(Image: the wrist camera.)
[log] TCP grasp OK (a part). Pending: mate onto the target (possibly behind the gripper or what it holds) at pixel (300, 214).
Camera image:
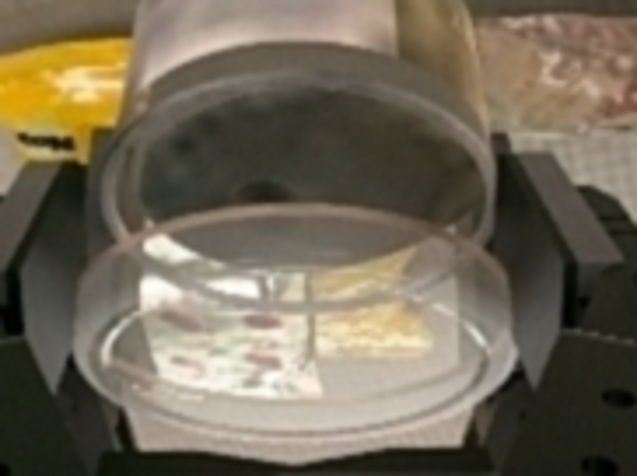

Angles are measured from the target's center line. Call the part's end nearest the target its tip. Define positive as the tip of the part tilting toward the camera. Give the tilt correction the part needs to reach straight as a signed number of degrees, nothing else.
-5
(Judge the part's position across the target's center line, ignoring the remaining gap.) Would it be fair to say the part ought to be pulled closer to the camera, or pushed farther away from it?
pulled
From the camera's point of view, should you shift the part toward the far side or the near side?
The near side
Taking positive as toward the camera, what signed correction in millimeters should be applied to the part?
+6.4 mm
